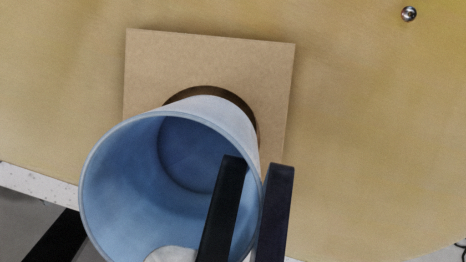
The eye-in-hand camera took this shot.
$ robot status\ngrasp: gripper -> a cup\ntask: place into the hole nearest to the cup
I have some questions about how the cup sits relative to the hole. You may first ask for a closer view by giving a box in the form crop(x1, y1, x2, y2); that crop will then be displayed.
crop(90, 32, 320, 262)
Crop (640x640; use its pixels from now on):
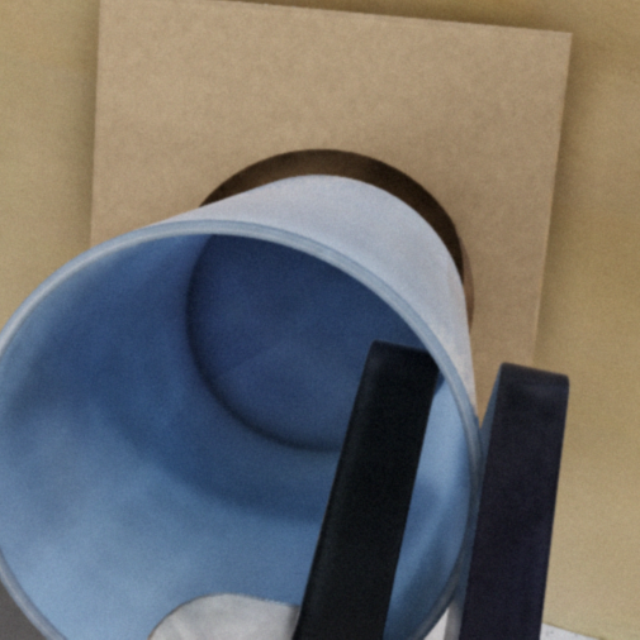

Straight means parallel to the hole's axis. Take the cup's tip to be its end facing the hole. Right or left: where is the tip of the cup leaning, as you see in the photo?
right

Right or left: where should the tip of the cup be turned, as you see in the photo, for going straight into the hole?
left

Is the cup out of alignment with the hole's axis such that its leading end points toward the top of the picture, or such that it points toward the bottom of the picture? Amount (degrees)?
1° down
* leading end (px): (322, 316)
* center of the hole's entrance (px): (321, 301)
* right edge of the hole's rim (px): (474, 299)
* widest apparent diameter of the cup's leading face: 288 px
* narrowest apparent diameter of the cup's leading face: 275 px
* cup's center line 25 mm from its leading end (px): (293, 363)
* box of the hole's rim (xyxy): [167, 149, 473, 445]
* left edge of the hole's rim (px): (167, 303)
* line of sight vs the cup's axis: 16°
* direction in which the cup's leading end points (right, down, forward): [0.09, -0.20, 0.98]

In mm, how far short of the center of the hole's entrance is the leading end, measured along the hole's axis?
Can't tell exactly when looking along the axis: probably 5 to 24 mm. A side view would help.
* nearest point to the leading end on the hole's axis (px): (320, 315)
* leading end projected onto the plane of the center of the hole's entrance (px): (323, 302)
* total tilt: 8°
